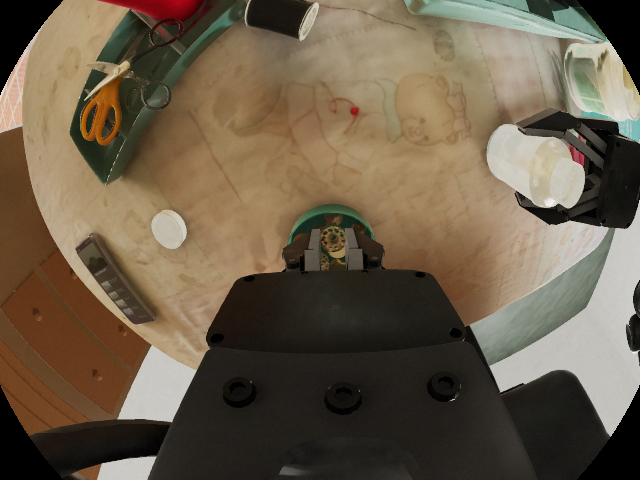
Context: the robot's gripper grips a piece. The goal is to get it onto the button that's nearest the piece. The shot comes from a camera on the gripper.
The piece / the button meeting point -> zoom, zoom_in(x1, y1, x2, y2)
zoom_in(270, 190, 370, 290)
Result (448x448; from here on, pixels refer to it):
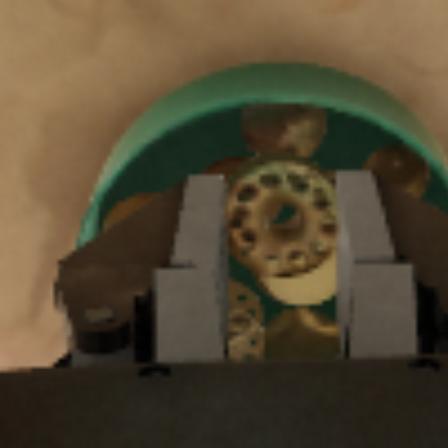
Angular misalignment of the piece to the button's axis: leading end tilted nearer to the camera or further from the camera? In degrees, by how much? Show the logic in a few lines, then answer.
If it were straight, the piece would be seen about 30° from end-on
It's seen about 14° from end-on
Its back end leans 30 - 14 = 16° nearer to the camera, so its leading end points further from the camera
Answer: further, 16°
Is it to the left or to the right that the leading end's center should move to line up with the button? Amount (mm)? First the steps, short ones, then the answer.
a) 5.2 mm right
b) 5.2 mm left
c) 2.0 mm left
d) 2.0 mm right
Leading end at [279, 206], button at [283, 127]
Gap along the axis ≈ 33.9 mm
Pushed straight on, it lands at [273, 124]
Its miss has a component of 9.6 px to the left
Scale that way ≈ 4.87 px/mm
Offset = 9.6 / 4.87 = 2.0 mm
Answer: d
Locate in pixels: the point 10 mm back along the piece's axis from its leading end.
[280, 221]
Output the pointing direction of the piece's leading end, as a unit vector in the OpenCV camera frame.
[0.04, -0.26, 0.96]
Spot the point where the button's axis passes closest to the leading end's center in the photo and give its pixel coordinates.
[290, 209]
